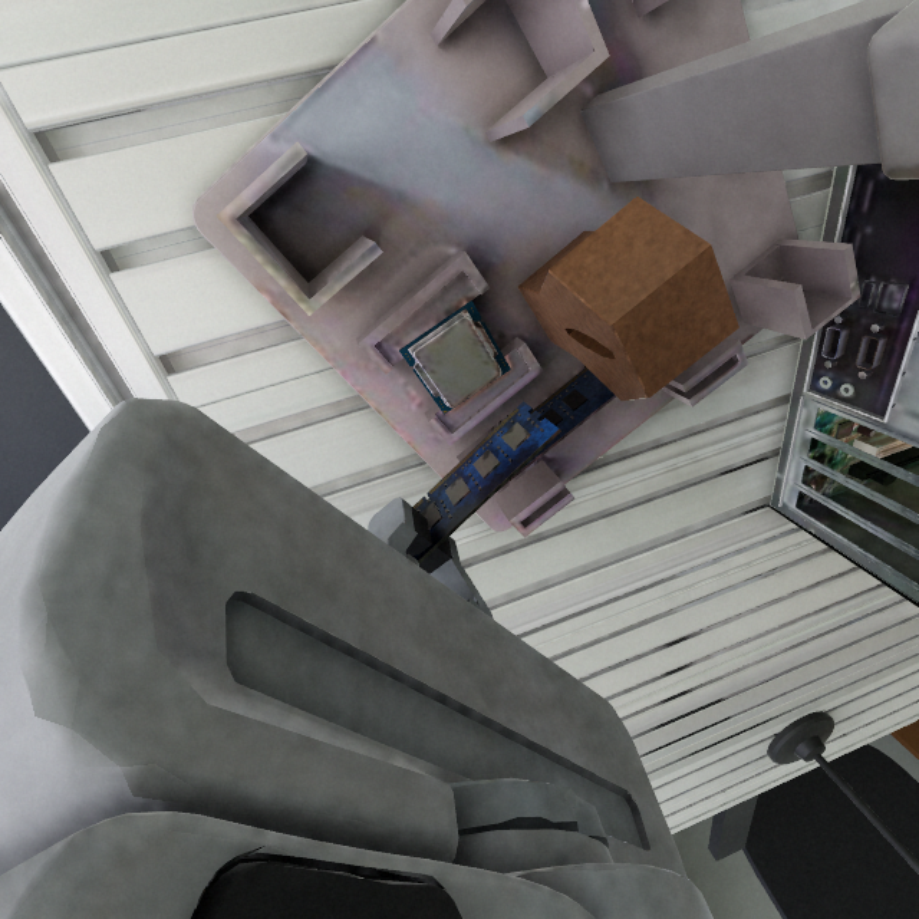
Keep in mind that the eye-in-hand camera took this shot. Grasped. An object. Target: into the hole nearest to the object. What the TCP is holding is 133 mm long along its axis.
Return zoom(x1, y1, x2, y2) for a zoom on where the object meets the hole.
zoom(380, 160, 760, 540)
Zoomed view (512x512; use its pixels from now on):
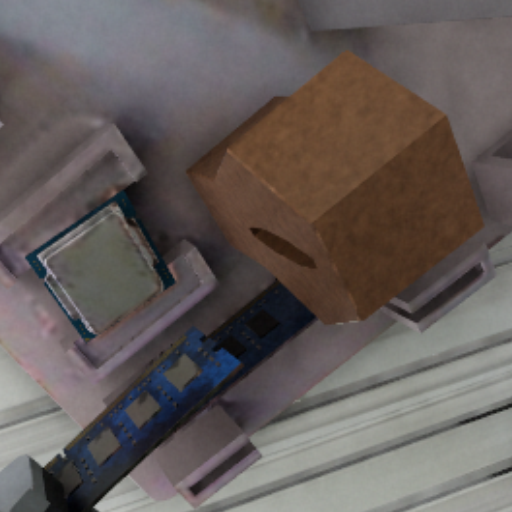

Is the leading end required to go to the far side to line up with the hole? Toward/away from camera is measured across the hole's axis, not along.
Yes

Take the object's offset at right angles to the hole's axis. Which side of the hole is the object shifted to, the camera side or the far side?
The camera side, 4.9 mm.

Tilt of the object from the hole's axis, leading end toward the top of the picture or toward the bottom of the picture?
Up

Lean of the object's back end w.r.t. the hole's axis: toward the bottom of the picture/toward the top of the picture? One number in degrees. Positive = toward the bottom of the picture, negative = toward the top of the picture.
4.8

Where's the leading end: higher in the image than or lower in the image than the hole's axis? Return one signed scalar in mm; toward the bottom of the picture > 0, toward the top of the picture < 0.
10.1
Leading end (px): (216, 344)
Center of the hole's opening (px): (280, 246)
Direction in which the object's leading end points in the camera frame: [0.72, -0.69, -0.09]
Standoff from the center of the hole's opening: 31.0 mm
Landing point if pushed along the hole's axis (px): (307, 272)
